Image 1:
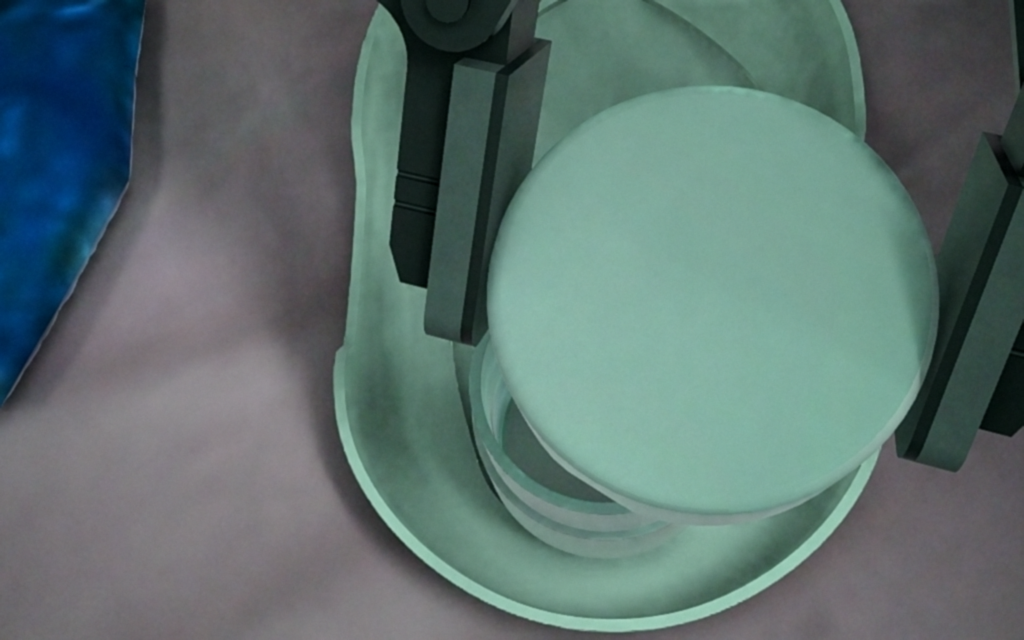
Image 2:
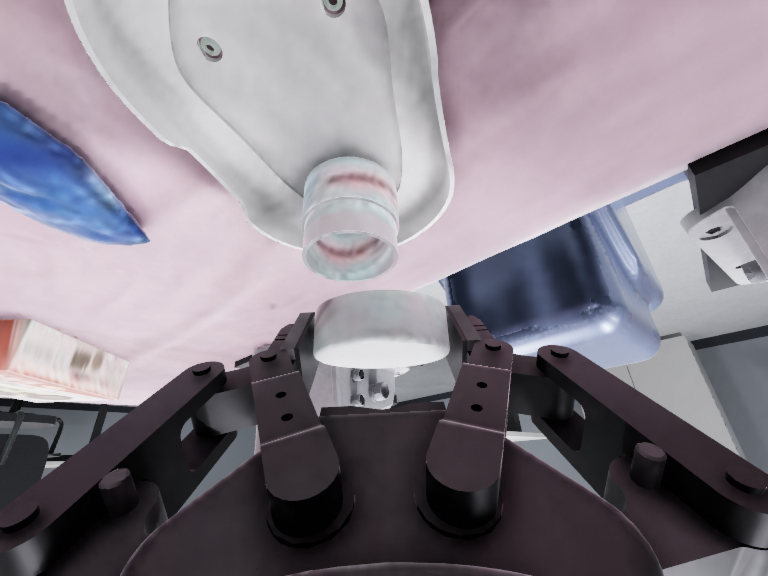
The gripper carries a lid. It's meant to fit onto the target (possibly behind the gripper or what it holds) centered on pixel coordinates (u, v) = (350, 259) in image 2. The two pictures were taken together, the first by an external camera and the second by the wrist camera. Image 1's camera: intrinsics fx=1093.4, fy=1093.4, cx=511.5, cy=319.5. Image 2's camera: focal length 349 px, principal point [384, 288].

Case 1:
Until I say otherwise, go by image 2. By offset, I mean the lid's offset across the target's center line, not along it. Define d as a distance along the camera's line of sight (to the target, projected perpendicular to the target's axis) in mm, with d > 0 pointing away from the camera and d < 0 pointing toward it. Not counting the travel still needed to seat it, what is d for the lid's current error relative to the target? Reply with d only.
-3
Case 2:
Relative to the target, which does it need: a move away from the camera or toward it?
away
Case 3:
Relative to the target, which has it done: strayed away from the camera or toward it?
toward
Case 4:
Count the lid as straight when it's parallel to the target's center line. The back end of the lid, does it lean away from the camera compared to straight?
Yes
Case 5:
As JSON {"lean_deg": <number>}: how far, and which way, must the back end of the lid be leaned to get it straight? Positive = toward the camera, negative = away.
{"lean_deg": 5}
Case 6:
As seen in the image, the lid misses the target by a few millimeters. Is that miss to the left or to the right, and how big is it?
To the right, 13 mm
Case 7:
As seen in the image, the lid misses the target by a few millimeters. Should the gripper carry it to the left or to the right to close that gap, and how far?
To the left, 13 mm
